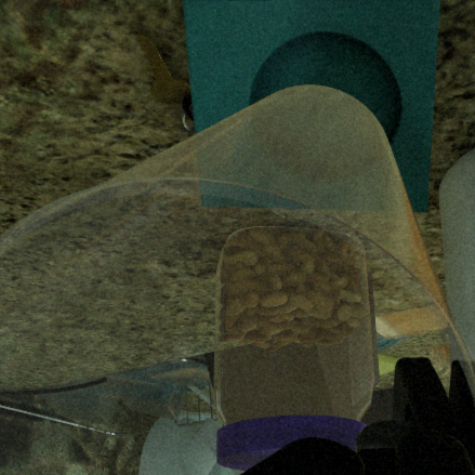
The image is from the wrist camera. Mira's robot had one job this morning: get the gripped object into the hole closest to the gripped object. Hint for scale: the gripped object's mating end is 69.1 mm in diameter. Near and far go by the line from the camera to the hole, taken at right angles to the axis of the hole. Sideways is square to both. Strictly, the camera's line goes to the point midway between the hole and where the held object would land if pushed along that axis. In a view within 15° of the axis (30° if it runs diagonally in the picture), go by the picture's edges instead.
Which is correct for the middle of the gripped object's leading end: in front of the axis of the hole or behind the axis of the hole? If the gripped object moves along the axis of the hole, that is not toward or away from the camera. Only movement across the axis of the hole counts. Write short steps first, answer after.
Leading end at (312, 160), hole at (324, 111)
Gap along the axis ≈ 28.4 mm
Pushed straight in, it lands at (320, 140)
Its miss has a component of 28.9 px away from the viewer
Scale that way ≈ 2.12 px/mm
Offset = 28.9 / 2.12 = 13.6 mm
Answer: Behind
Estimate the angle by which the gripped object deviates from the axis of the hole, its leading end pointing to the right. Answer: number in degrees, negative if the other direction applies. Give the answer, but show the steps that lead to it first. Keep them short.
Leading end at (312, 160)
50 mm back along its center line: (296, 203)
If it were straight, that would be at (296, 204)
The difference has a component of 0.3 px to the right
At about 2.71 px/mm, that's 0.3 / 2.71 = 0.1 mm
Its rear end leans asin(0.1 / 50) = 0° that way
Answer: 0
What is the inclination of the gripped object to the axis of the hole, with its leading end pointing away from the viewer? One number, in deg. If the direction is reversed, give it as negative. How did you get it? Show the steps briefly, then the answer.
If it were straight, the gripped object would be seen about 20° from end-on
It's seen about 20° from end-on
Its rear end leans 20 - 20 = 0°
Answer: 0
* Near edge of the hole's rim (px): (353, 37)
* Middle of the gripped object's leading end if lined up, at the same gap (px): (316, 128)
